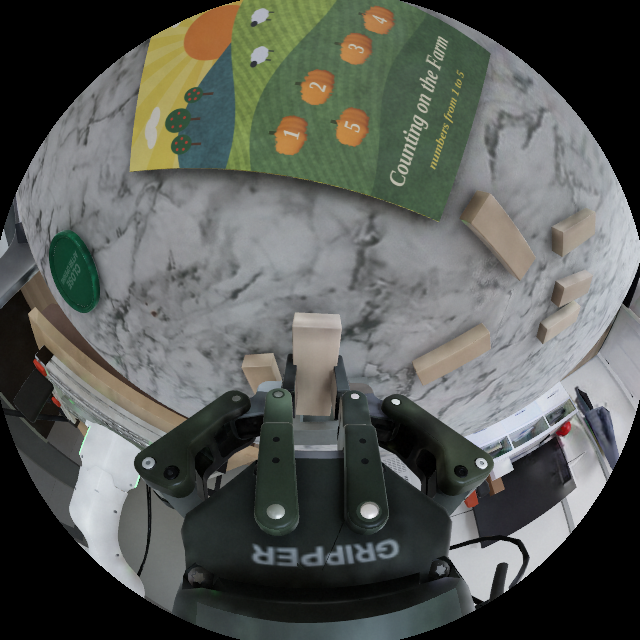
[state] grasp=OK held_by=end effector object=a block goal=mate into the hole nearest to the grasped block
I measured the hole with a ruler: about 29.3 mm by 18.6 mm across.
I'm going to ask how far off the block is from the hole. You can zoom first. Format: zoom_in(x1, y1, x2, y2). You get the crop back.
zoom_in(230, 280, 440, 490)
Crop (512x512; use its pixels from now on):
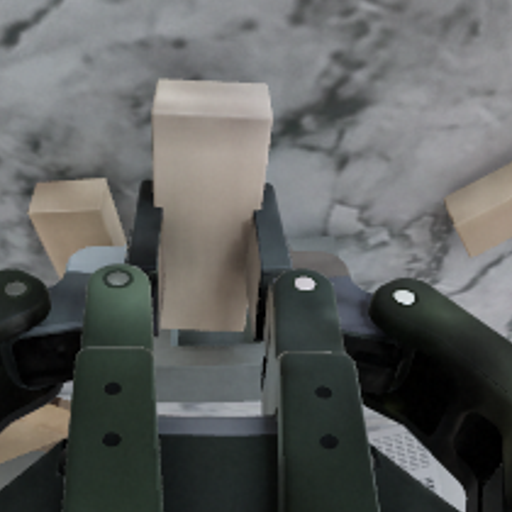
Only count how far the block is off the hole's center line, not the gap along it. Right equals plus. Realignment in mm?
4 mm
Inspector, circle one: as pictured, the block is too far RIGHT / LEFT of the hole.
Left
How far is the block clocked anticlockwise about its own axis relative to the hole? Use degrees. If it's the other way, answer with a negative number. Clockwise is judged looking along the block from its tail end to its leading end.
1
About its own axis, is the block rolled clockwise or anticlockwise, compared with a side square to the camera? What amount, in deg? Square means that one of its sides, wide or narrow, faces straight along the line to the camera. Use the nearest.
1 deg anticlockwise
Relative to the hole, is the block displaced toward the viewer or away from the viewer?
Toward the viewer
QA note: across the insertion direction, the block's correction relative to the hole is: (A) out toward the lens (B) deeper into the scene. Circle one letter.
B
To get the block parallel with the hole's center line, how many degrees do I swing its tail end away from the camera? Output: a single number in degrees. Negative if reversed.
-4
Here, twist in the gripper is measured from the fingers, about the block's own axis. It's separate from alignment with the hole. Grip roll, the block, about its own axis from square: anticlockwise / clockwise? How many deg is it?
2 deg clockwise
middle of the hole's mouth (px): [216, 321]
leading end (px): [201, 312]
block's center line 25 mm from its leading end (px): [204, 257]
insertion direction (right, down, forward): [0.08, 0.81, 0.58]
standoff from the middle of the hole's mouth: 16 mm
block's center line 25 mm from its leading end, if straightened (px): [191, 263]
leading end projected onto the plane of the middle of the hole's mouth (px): [207, 337]
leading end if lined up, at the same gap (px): [211, 295]
